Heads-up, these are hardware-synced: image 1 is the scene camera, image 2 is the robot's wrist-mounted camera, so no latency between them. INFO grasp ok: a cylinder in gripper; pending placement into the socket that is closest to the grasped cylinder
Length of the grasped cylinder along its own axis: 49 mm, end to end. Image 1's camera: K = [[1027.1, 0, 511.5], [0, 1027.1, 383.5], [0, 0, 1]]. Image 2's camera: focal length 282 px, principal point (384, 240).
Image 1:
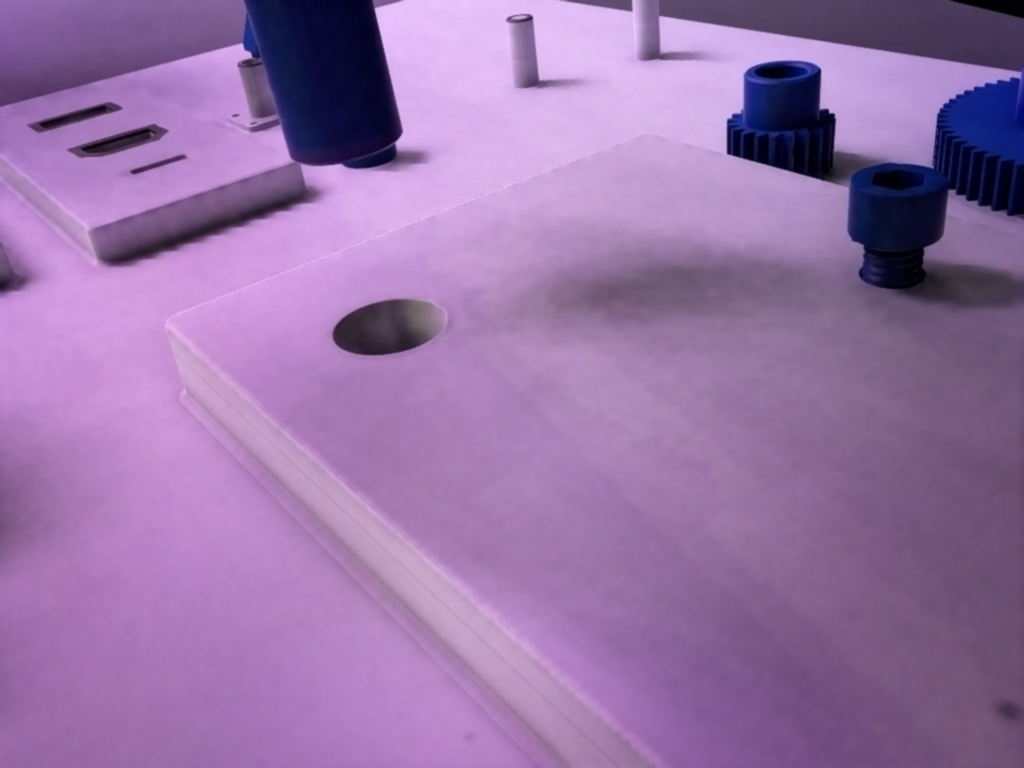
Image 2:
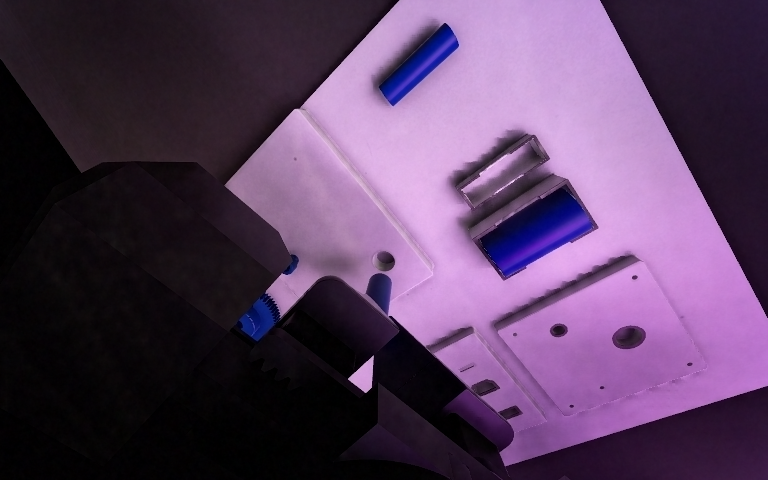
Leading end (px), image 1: (347, 145)
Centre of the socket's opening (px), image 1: (390, 325)
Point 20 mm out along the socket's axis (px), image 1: (364, 197)
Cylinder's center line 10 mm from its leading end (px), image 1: (328, 72)
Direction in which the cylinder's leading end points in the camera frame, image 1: [0.17, 0.84, 0.52]
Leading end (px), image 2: (380, 283)
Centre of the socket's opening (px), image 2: (383, 261)
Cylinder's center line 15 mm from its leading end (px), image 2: (377, 295)
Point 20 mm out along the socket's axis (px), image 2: (379, 274)
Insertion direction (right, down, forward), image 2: [0.15, -0.36, 0.92]
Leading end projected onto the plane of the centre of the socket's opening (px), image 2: (386, 265)
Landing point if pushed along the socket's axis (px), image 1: (381, 314)
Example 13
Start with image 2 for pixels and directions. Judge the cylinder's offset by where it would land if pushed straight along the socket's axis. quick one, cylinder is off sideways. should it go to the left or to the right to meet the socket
to the left
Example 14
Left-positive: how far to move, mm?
2.7 mm
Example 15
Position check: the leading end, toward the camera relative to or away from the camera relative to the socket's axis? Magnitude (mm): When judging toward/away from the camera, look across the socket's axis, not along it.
Away, 2.8 mm
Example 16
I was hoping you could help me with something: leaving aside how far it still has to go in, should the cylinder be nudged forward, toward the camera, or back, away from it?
forward
